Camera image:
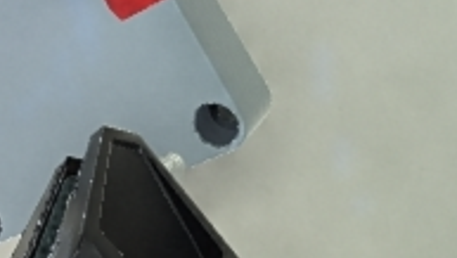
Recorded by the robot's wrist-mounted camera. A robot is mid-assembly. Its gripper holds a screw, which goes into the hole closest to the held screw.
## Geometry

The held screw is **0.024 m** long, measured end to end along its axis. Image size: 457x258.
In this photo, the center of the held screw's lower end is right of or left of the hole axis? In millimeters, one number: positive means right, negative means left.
-0.4
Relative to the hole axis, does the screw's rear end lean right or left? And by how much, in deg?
Hard to tell from this view: somewhere between 21 degrees left and 29 degrees right. A closer look or another angle would help.
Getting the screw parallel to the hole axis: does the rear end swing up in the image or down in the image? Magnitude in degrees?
Can't tell exactly from this view: somewhere between 8 degrees up and 43 degrees down. A closer look or another angle would help.
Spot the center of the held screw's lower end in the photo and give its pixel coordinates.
(175, 164)
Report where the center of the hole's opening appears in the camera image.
(215, 125)
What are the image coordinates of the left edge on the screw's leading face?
(163, 161)
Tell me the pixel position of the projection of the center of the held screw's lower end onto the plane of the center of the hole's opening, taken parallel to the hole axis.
(213, 123)
